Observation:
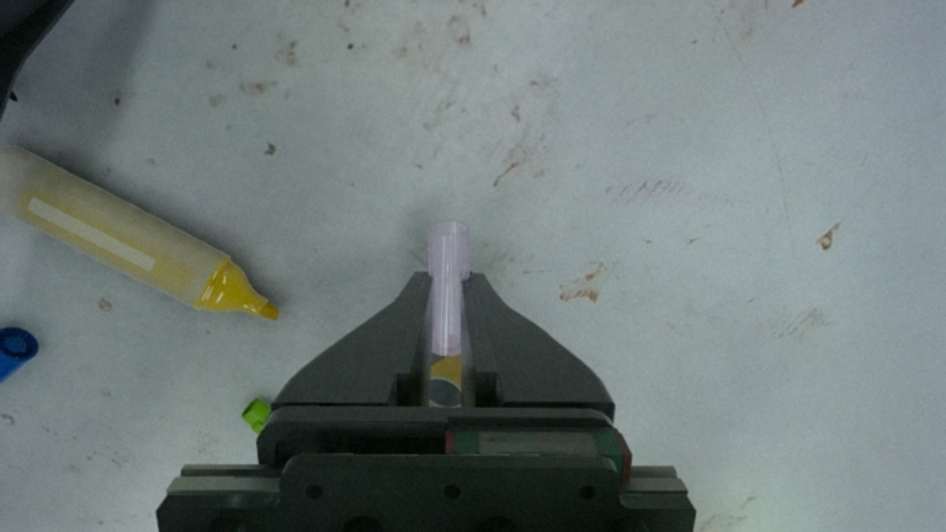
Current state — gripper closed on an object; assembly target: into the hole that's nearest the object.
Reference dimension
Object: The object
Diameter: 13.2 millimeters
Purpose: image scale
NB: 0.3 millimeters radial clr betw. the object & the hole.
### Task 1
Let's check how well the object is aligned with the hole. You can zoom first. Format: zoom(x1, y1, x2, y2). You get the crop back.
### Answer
zoom(310, 150, 600, 440)
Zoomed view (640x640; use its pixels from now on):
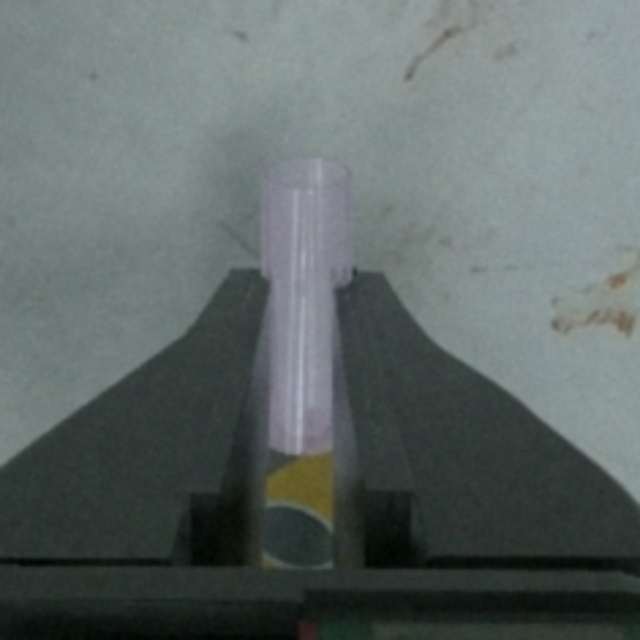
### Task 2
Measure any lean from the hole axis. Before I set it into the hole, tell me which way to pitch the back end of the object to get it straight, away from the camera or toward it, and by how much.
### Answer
Away from the camera by 5°
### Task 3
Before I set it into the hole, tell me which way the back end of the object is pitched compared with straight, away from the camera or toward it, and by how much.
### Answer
Toward the camera by 5°
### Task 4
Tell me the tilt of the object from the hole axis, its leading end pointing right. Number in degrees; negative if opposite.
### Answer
17
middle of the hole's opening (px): [293, 535]
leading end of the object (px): [304, 429]
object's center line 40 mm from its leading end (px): [308, 171]
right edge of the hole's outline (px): [335, 552]
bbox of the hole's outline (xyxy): [249, 506, 336, 567]
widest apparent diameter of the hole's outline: 91 px
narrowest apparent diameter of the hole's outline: 55 px
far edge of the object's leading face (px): [313, 405]
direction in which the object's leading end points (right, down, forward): [-0.03, 0.90, 0.44]
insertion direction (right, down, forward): [-0.33, 0.86, 0.40]
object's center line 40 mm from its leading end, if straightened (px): [399, 184]
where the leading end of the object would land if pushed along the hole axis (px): [264, 535]
